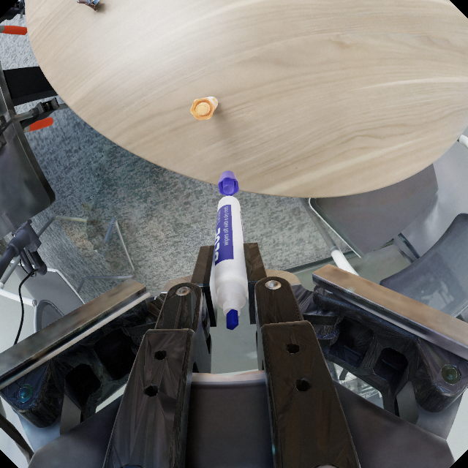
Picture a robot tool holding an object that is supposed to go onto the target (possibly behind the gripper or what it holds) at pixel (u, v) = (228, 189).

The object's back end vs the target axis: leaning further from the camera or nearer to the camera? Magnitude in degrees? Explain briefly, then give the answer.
Leading end at [228, 205]
50 mm back along its center line: [229, 239]
If it were straight, that would be at [230, 246]
The difference has a component of 6.1 px nearer to the camera
At about 1.29 px/mm, that's 6.1 / 1.29 = 4.7 mm
Its back end leans asin(4.7 / 50) = 5° that way, so its leading end points further from the camera
Final answer: nearer, 5 degrees
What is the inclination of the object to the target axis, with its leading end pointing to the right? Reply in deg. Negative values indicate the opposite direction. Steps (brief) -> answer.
Leading end at [228, 205]
50 mm back along its center line: [229, 239]
If it were straight, that would be at [230, 246]
The difference has a component of 0.2 px to the left
At about 1.67 px/mm, that's 0.2 / 1.67 = 0.1 mm
Its back end leans asin(0.1 / 50) = 0° that way
Final answer: 0
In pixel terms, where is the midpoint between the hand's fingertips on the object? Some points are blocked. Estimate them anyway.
[230, 261]
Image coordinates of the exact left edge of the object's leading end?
[218, 206]
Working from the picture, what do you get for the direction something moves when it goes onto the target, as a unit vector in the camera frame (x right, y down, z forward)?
[-0.04, -0.60, 0.80]
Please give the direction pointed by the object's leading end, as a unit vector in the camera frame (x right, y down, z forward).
[-0.03, -0.52, 0.85]
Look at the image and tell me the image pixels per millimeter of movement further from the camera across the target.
1.0
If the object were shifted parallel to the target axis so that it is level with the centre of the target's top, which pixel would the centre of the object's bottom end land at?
[228, 192]
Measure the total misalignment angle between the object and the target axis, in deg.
5 degrees
